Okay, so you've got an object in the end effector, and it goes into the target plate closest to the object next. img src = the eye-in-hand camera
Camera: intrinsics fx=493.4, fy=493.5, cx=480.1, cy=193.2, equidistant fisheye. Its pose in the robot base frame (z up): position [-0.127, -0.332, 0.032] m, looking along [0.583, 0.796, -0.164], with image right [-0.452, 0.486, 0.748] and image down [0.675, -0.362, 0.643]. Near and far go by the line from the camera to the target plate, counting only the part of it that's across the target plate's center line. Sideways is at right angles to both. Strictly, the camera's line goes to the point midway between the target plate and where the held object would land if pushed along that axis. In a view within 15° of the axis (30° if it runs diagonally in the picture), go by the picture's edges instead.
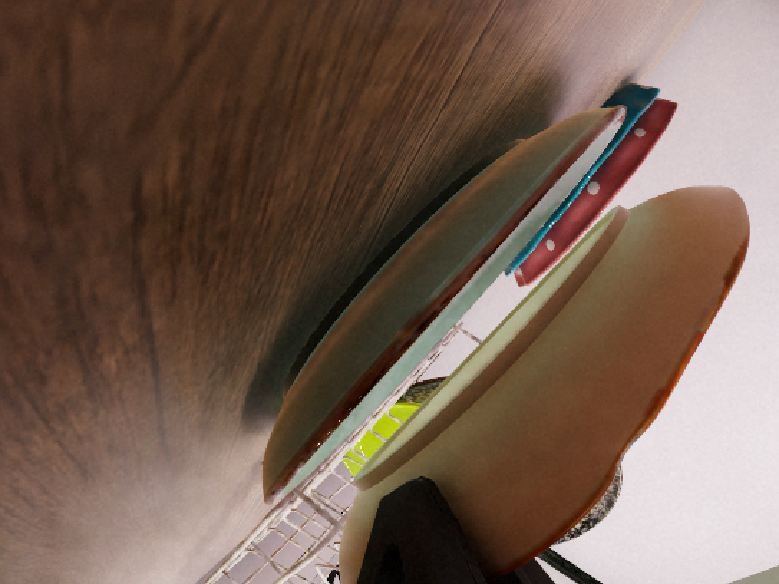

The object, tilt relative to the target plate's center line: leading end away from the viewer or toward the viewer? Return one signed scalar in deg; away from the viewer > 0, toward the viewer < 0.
0

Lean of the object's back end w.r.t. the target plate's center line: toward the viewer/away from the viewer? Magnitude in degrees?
0°

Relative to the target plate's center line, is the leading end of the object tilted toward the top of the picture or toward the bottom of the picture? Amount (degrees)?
2° up

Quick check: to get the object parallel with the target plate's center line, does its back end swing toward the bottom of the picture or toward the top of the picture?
Up

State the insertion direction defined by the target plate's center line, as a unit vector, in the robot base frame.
[0.00, 0.00, -1.00]

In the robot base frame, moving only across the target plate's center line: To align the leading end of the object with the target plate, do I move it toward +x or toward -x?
+x

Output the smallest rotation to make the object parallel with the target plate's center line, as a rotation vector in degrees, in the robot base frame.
[-2, -1, 0]

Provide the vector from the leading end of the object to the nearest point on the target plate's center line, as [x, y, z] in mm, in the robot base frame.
[10.8, 8.4, 0.0]

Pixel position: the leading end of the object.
[488, 343]

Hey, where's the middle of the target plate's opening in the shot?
[453, 315]

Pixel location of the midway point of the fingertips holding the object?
[431, 492]

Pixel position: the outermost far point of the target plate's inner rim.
[459, 320]

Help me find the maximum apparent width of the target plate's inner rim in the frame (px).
504

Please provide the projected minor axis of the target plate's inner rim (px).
26

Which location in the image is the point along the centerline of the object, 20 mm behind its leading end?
[527, 379]

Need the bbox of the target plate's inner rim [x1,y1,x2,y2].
[277, 120, 615, 493]

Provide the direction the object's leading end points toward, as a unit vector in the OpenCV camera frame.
[-0.72, -0.67, 0.18]

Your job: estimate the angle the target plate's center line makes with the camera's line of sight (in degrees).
88

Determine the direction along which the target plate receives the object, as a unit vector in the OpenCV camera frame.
[-0.75, -0.64, 0.16]

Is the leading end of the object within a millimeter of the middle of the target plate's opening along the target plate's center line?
No

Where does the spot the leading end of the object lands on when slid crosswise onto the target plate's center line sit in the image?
[485, 343]

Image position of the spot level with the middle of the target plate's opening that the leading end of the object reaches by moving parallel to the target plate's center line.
[453, 313]

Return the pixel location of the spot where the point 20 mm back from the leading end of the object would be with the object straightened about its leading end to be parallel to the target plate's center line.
[529, 378]
